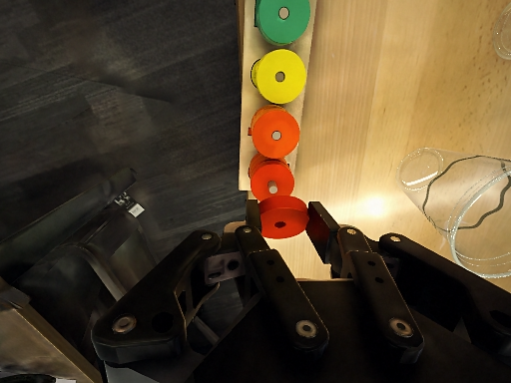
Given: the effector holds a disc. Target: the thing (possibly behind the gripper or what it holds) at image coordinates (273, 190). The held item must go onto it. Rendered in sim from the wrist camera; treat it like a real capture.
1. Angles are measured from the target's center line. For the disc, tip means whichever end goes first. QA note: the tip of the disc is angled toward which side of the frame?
Right
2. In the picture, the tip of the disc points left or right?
right
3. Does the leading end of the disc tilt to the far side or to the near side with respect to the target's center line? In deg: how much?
Near side, 24°
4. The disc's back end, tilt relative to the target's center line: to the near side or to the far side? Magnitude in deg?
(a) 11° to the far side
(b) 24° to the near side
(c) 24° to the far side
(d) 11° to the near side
c
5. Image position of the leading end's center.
(279, 212)
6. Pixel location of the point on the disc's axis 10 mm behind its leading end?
(281, 224)
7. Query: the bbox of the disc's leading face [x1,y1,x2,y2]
[252, 194, 307, 226]
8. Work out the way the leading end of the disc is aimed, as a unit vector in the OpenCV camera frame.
[-0.04, -0.76, 0.64]
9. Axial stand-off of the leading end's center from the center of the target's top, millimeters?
35 mm
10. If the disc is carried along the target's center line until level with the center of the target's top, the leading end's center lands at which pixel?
(273, 190)
